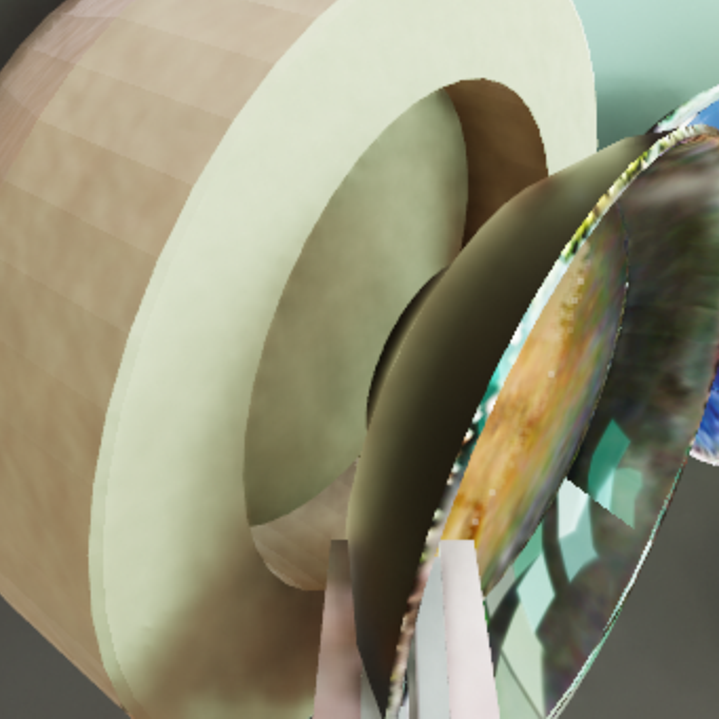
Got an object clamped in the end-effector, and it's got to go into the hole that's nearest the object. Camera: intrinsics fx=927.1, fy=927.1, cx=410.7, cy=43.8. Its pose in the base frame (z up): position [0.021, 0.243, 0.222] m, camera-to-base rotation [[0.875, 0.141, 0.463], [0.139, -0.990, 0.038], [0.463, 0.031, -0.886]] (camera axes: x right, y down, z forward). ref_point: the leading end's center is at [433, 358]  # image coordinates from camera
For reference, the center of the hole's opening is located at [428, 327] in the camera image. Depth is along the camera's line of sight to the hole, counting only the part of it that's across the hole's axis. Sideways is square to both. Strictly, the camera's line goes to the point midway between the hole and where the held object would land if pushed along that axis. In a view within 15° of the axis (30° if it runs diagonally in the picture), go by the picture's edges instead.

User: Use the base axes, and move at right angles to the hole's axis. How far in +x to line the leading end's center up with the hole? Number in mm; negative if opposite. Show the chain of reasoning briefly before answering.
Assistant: Move down in the image ≈ -3.6 mm, along [-0.36, -0.93, 0.08]
Move away from the camera ≈ -0.5 mm, along [0.80, -0.35, -0.49]
x: -3.6 × -0.36 + -0.5 × 0.8 = 0.9 mm
Final answer: 0.9
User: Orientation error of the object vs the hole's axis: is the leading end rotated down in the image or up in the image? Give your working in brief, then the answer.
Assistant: Leading end at [433, 358]
20 mm back along its center line: [559, 429]
If it were straight, that would be at [563, 420]
The difference has a component of 9.2 px down in the image
At about 8.25 px/mm, that's 9.2 / 8.25 = 1.1 mm
Its tail end leans asin(1.1 / 20) = 3° that way, so its leading end points up in the image
Final answer: Up
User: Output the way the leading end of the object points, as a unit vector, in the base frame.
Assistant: [-0.46, 0.16, -0.87]
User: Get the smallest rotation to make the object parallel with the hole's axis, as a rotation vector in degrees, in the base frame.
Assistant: [-2, 2, 2]
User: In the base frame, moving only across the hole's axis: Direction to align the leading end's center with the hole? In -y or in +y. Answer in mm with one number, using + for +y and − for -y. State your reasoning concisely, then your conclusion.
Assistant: Move down in the image ≈ -3.6 mm, along [-0.36, -0.93, 0.08]
Move away from the camera ≈ -0.5 mm, along [0.80, -0.35, -0.49]
y: -3.6 × -0.93 + -0.5 × -0.35 = 3.5 mm
Final answer: 3.5
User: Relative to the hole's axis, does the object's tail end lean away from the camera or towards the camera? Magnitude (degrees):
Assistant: 0°
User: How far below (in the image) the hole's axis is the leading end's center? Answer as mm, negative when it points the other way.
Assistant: 3.6
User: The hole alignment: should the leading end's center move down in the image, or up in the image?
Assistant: Up
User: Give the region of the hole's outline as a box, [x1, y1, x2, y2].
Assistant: [244, 79, 548, 590]
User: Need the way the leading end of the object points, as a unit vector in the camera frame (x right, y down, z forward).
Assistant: [-0.78, -0.25, 0.57]
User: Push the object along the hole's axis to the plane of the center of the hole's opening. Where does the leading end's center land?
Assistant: [419, 352]
